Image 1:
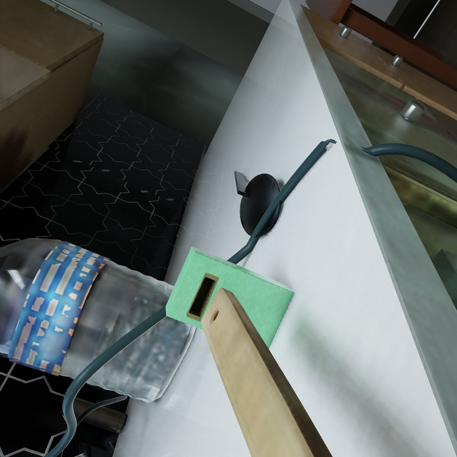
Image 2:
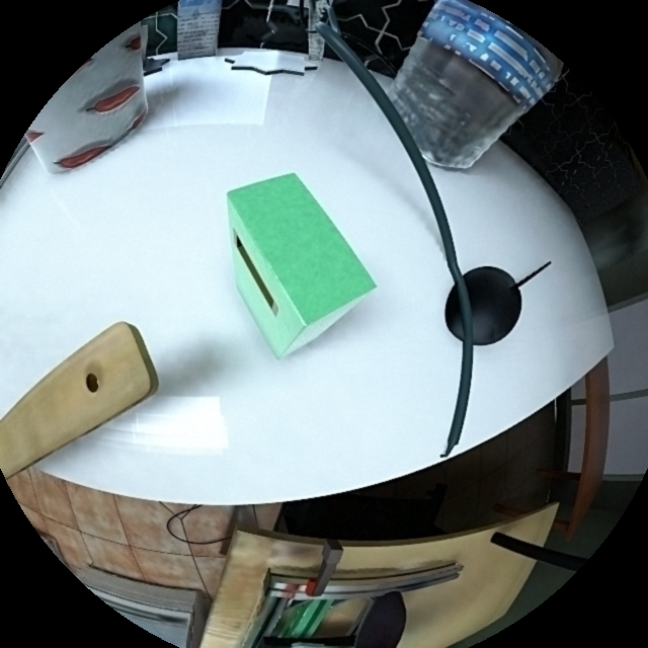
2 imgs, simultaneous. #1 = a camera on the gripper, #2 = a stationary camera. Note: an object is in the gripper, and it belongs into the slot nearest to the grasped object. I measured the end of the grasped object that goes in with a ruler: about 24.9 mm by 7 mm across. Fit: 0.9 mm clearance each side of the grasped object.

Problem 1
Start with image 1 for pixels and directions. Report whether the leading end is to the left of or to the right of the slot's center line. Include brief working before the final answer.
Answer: Leading end at (215, 306), slot at (202, 296)
Gap along the axis ≈ 43.3 mm
Pushed straight in, it lands at (207, 288)
Its miss has a component of 4.7 px to the right
Scale that way ≈ 1.49 px/mm
Offset = 4.7 / 1.49 = 3.2 mm
So: Right

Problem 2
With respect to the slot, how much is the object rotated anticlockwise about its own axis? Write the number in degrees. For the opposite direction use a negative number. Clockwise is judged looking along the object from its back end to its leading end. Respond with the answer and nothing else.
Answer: -4

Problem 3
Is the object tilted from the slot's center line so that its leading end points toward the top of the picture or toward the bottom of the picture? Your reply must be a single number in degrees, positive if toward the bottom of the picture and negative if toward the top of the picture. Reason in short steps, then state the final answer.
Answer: Leading end at (215, 306)
50 mm back along its center line: (230, 337)
If it were straight, that would be at (228, 334)
The difference has a component of 3.0 px toward the bottom of the picture
At about 2.05 px/mm, that's 3.0 / 2.05 = 1.5 mm
Its back end leans asin(1.5 / 50) = 2° that way, so its leading end points toward the top of the picture
So: -2

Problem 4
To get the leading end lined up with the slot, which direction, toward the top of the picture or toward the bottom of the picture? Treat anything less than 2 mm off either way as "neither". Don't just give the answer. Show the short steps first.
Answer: Leading end at (215, 306), slot at (202, 296)
Gap along the axis ≈ 43.3 mm
Pushed straight in, it lands at (207, 288)
Its miss has a component of 8.0 px toward the top of the picture
Scale that way ≈ 1.47 px/mm
Offset = 8.0 / 1.47 = 5.4 mm
So: Down
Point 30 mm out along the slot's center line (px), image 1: (207, 309)
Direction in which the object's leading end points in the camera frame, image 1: [-0.17, -0.13, 0.98]
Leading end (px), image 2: (144, 351)
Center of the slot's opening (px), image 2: (253, 271)
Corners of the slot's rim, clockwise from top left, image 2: (236, 233), (274, 300), (271, 309), (237, 247)
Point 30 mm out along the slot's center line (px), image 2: (170, 313)
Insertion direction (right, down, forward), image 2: [0.81, -0.47, 0.36]
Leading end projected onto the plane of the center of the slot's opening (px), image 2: (262, 287)
